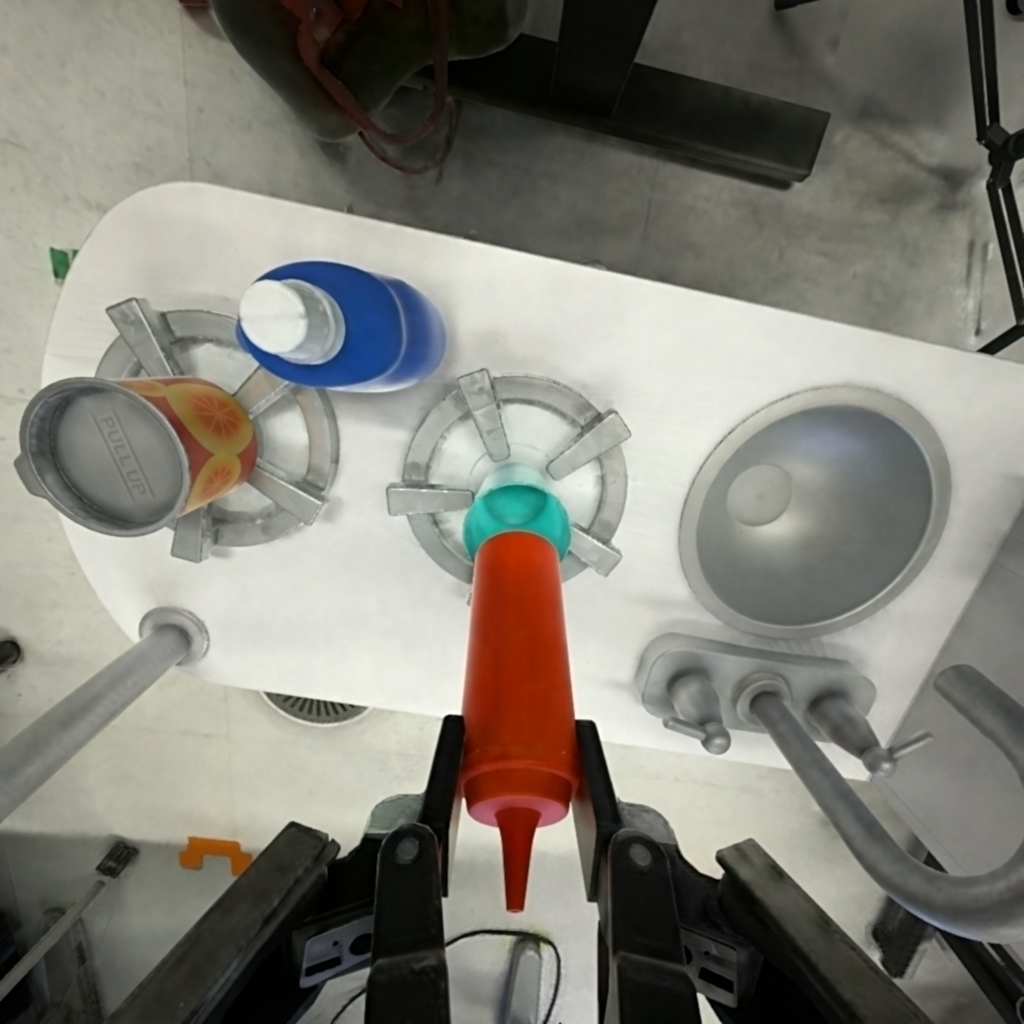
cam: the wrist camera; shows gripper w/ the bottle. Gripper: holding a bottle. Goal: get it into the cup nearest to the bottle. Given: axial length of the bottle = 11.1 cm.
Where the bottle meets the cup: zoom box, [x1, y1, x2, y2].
[230, 290, 830, 890]
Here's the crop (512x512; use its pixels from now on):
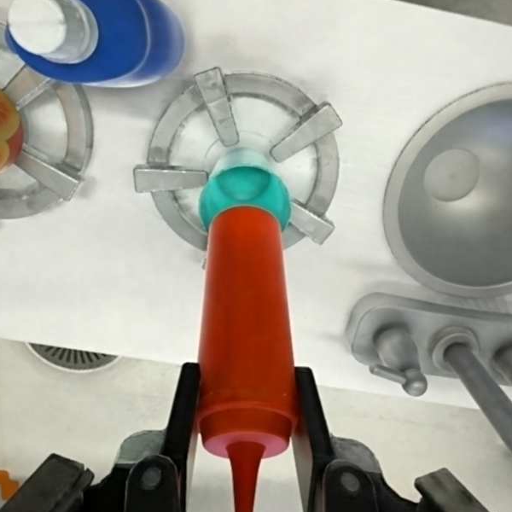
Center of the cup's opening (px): (244, 209)
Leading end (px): (244, 231)
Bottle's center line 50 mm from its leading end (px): (245, 324)
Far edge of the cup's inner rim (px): (246, 249)
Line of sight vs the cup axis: 21°
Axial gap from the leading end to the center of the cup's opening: 12.5 mm
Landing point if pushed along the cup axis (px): (244, 221)
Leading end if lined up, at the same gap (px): (245, 218)
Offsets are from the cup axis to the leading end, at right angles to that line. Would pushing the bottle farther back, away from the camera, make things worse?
Yes
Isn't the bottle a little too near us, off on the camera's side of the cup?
No
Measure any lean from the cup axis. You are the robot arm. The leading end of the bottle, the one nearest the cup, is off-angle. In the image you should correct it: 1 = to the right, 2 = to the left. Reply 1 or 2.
2
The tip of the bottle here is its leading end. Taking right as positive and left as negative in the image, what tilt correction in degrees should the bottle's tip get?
-2°
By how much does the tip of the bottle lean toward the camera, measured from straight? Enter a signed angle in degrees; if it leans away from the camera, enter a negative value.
22°
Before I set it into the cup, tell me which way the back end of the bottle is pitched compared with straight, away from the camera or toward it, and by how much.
Away from the camera by 22°
